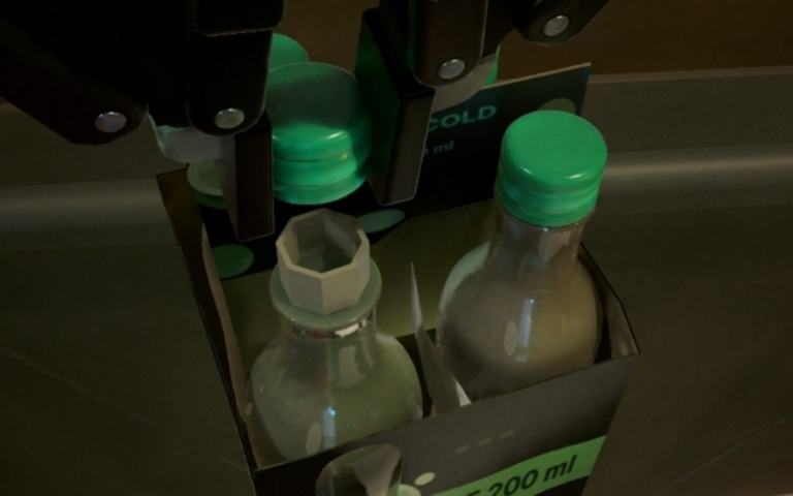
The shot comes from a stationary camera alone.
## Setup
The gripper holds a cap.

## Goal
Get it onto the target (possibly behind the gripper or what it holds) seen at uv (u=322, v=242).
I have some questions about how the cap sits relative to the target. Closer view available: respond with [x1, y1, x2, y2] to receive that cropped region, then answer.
[130, 70, 410, 350]
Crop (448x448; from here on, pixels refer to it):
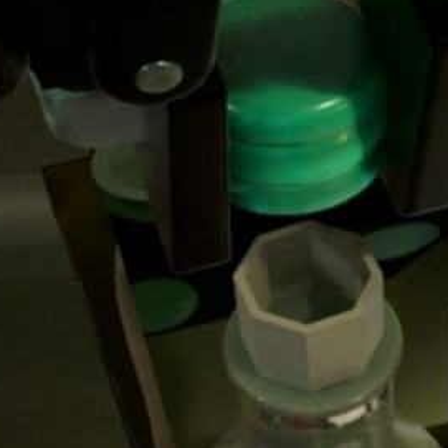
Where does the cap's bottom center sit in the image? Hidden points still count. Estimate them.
(289, 146)
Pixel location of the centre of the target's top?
(307, 274)
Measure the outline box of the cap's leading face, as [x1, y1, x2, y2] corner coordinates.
[190, 81, 388, 217]
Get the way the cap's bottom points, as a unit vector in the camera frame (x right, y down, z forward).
[-0.01, 0.67, 0.75]
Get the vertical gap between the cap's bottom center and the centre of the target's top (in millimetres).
20.8 mm
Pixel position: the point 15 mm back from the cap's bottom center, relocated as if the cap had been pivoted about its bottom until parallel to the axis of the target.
(283, 57)
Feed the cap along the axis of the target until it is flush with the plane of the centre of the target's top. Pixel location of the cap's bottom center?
(296, 253)
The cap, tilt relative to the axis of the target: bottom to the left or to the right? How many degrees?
right, 0.5°
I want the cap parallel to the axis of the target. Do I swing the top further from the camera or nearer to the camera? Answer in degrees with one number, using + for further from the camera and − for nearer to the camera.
-1.8
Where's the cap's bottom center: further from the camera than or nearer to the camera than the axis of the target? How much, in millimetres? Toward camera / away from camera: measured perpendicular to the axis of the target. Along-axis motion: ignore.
further, 4.0 mm
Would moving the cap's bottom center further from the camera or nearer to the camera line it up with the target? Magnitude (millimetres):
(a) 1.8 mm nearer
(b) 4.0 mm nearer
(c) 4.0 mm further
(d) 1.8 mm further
b
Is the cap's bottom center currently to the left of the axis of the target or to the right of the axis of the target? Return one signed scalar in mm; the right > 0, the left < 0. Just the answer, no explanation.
-1.4
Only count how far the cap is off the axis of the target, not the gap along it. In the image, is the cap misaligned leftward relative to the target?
Yes
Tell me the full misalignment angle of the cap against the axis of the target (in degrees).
1.9°
